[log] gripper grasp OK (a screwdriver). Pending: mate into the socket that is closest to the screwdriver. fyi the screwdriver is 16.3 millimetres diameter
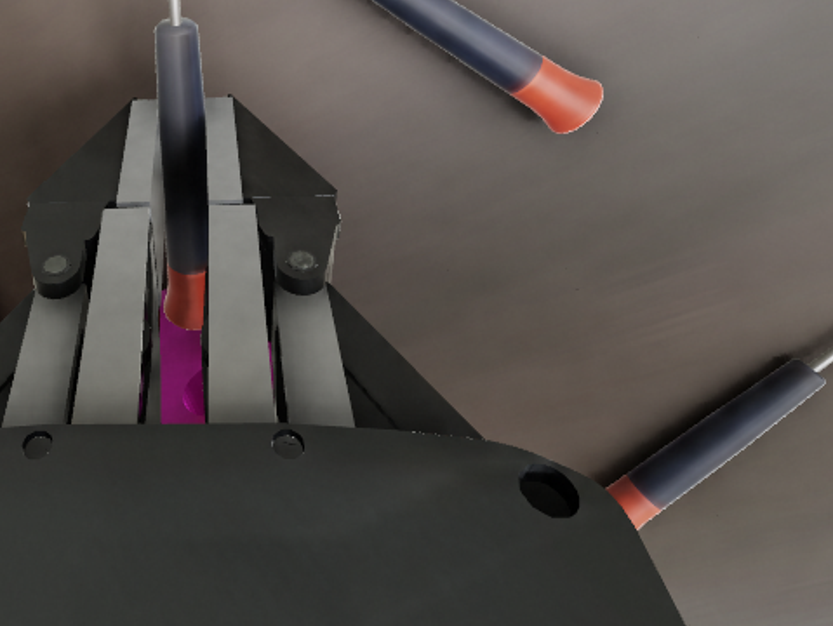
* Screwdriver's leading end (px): (194, 308)
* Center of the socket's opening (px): (217, 386)
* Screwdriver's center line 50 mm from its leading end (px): (184, 147)
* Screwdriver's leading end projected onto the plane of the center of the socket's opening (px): (209, 340)
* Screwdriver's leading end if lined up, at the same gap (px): (201, 351)
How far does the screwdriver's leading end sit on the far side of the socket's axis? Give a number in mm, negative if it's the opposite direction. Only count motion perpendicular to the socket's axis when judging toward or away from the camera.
18.2
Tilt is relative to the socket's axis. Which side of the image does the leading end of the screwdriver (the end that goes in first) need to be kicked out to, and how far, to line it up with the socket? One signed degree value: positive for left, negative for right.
-15°
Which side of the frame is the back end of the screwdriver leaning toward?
Right
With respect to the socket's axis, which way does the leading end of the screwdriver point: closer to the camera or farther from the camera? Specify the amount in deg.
Farther, 16 degrees
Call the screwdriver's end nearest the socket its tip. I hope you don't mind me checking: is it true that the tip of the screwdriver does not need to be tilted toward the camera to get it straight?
No
